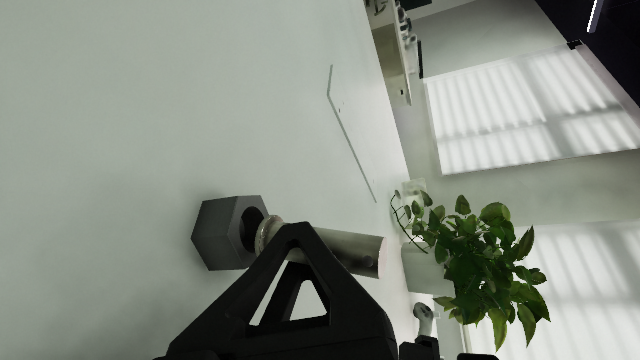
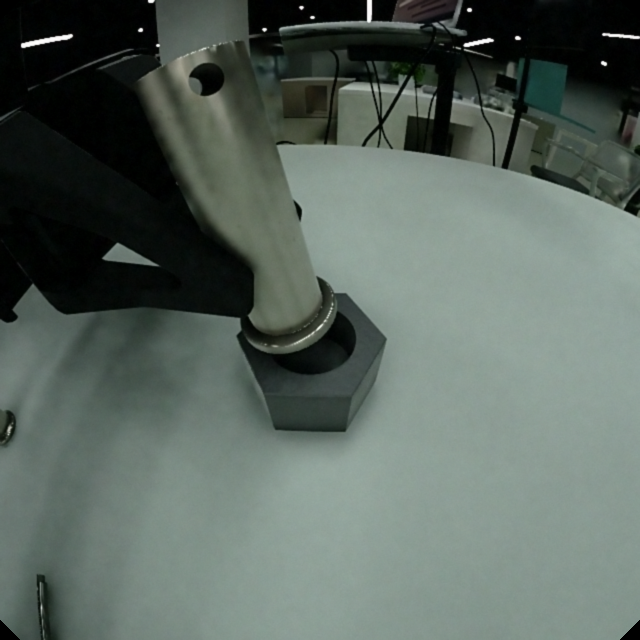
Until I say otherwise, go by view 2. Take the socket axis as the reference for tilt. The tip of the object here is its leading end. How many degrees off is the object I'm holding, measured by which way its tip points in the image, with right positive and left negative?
12°
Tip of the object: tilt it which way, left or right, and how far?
12° to the left
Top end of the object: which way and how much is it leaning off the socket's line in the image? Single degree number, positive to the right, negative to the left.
-12°
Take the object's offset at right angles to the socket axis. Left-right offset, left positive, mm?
5.6 mm
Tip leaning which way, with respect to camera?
Away from the camera.
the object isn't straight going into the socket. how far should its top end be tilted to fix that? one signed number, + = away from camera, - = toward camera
+2°
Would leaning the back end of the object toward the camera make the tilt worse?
Yes
